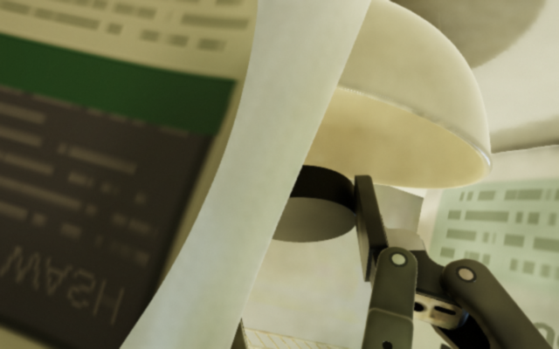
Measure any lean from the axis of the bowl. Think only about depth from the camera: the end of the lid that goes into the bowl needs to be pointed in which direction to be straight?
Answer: Toward the camera
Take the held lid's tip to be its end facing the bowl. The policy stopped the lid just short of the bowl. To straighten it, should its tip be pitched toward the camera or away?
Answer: Its tip should be pitched toward the camera.
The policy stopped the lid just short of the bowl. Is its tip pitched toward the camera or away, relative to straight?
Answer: Its tip is pitched away from the camera.
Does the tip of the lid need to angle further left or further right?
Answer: Further right
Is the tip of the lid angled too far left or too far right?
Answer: Too far left
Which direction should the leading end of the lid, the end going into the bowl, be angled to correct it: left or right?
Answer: right
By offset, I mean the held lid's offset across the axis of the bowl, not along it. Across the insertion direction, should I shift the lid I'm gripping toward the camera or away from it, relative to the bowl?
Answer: I should shift it toward the camera.
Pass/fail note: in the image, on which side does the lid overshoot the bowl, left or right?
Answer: Left
